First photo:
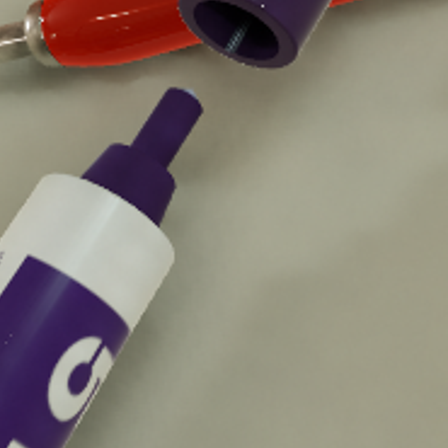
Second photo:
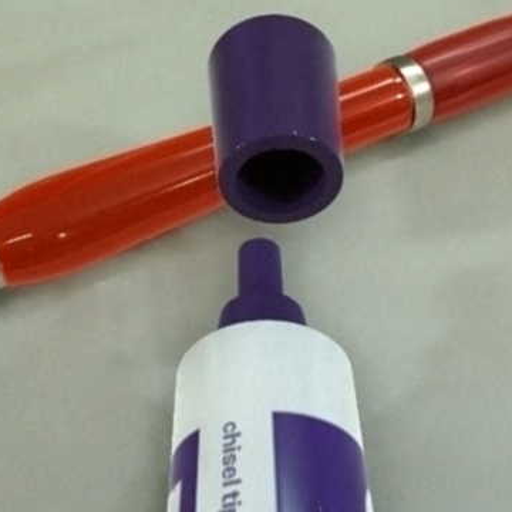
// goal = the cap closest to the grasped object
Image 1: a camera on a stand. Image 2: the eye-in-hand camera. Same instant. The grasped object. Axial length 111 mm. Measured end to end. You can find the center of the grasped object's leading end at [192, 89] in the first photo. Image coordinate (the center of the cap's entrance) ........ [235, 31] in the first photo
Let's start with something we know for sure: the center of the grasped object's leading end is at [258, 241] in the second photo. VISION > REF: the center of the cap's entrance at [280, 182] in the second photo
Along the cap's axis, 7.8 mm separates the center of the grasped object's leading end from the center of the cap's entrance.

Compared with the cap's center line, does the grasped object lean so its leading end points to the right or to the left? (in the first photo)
Right

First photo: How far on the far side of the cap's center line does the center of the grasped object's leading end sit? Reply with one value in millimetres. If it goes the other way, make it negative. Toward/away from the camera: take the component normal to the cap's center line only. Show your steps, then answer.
The first photo: leading end at [192, 89], cap at [235, 31]
The second photo: leading end at [258, 241], cap at [280, 182]
Let g be the gap along the axis, d the offset away from the first photo's camera, and s the offset to the right in the first photo
s ≈ -1.3 mm
In the first photo it looks 8.4 mm out along the axis: 0.89 g + 0.46 d = 8.4
In the second photo it looks -3.1 mm across the axis (right is positive): -0.63 d + 0.78 s = -3.1
Solving: g = 7.7 mm, d = 3.3 mm
Answer: 3.3

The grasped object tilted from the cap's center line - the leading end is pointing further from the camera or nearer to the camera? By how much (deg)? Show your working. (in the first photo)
If it were straight, the grasped object would be seen about 67° from end-on
It's seen about 62° from end-on
Its tail end leans 67 - 62 = 5° nearer to the camera, so its leading end points further from the camera
Answer: Further, 5 degrees
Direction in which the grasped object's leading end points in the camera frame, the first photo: [0.47, -0.77, 0.43]
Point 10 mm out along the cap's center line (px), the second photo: [285, 244]
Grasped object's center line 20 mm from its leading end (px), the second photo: [264, 384]
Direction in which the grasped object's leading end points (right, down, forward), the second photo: [-0.01, -0.61, 0.79]
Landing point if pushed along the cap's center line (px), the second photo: [256, 195]
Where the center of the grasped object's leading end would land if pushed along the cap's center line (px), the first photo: [220, 37]

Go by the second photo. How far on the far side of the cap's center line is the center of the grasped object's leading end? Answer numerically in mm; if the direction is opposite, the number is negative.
1.9

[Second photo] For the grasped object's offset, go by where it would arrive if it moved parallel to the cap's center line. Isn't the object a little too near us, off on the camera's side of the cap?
No
